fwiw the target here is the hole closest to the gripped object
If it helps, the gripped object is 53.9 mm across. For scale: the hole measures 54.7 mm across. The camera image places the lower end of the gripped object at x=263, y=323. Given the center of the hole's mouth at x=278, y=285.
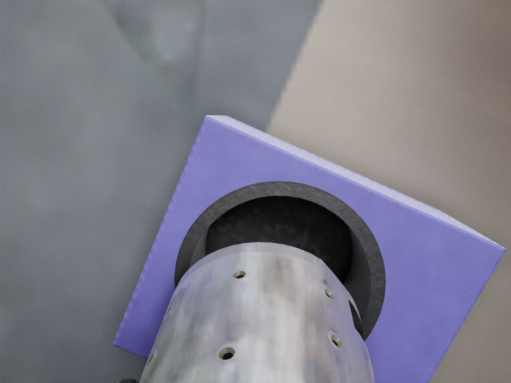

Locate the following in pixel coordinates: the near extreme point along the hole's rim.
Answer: x=281, y=195
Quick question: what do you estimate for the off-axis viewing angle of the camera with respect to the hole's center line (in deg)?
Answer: 23 deg
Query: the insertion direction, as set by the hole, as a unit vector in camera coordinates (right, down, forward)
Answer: [0.05, -0.18, 0.98]
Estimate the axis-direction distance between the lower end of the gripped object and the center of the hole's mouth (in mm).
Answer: 7.9 mm
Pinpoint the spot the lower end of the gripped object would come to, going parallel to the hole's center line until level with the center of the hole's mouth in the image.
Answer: x=263, y=310
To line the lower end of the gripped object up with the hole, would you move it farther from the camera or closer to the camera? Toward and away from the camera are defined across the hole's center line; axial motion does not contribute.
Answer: closer
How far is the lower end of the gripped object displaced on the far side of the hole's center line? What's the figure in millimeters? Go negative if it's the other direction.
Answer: 8.5
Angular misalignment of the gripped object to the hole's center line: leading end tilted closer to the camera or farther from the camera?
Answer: closer
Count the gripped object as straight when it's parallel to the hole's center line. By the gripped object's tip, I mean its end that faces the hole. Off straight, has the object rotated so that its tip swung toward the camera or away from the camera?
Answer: Toward the camera
